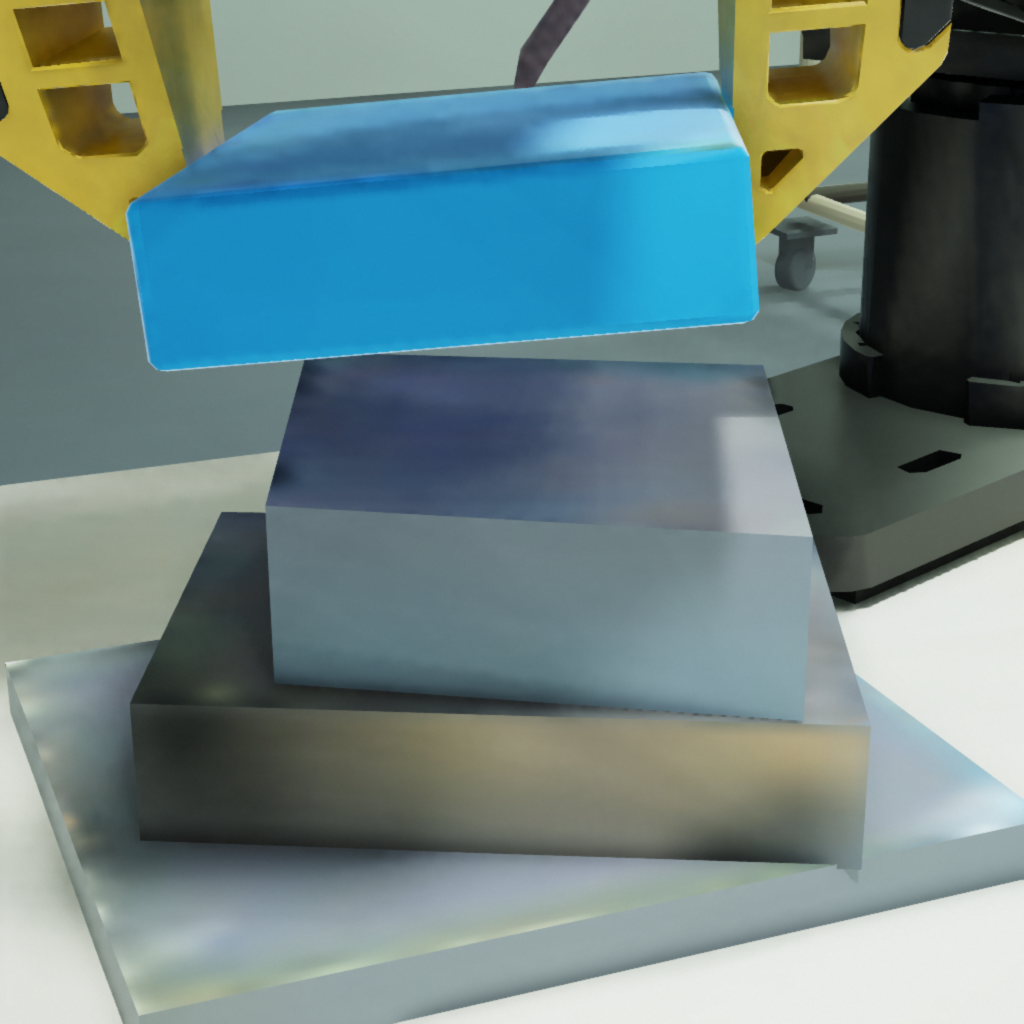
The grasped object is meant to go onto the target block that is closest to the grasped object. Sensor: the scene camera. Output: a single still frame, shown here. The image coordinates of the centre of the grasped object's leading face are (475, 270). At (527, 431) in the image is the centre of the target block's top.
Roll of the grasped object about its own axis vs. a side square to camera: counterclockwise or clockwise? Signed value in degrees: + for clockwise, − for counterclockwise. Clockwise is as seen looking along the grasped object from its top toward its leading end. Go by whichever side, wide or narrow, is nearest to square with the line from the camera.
+6

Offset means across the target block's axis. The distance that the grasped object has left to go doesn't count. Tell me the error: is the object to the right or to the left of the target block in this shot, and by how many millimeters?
To the left, 6.7 millimeters

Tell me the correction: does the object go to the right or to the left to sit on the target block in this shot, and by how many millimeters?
To the right, 6.7 millimeters

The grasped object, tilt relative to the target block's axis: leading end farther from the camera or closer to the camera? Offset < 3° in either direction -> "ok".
closer

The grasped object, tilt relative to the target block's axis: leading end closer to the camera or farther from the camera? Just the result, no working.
closer
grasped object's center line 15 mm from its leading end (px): (463, 155)
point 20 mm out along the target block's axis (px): (527, 286)
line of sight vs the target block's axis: 71°
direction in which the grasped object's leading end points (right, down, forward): [0.10, 0.95, 0.28]
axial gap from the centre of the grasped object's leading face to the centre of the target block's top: 22.2 mm
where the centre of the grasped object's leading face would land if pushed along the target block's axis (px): (477, 432)
